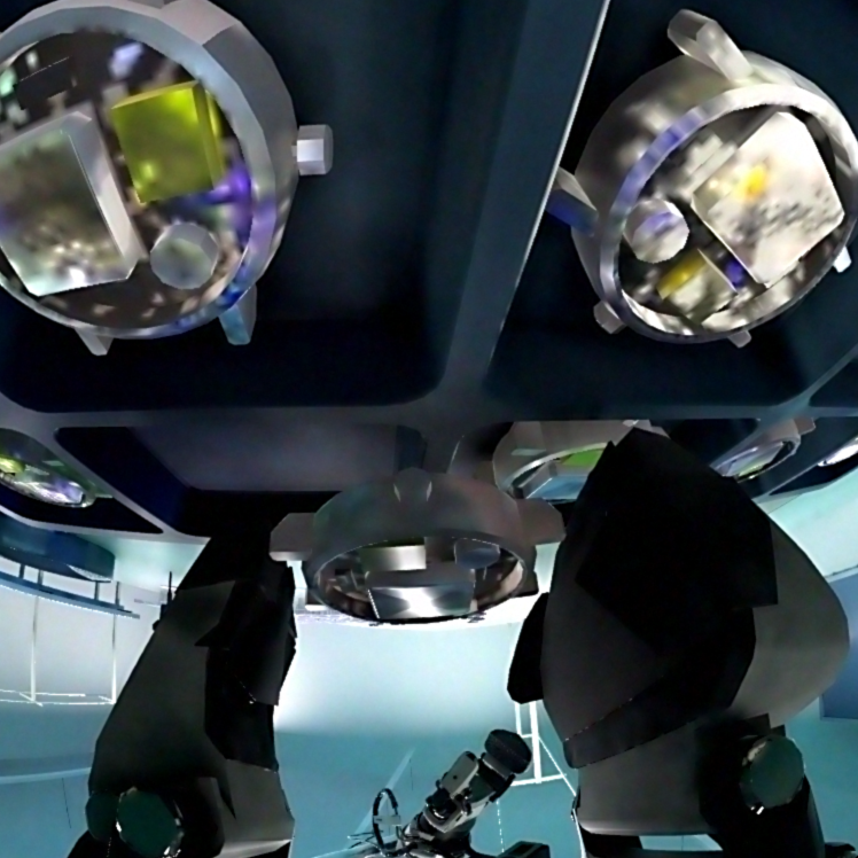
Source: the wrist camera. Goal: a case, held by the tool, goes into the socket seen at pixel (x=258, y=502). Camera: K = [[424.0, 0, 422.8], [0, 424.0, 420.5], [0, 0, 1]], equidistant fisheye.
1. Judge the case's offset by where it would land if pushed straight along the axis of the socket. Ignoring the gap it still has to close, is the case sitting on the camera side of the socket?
Yes
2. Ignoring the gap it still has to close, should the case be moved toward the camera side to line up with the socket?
No
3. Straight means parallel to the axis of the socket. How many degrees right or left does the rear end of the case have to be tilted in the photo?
4° right.
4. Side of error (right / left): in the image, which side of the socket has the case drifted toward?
Right
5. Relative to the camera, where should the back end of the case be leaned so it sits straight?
Away from the camera
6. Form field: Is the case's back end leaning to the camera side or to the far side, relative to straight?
The back end leans 17° to the camera side.
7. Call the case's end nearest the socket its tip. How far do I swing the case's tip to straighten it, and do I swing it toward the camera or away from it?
17°, toward the camera
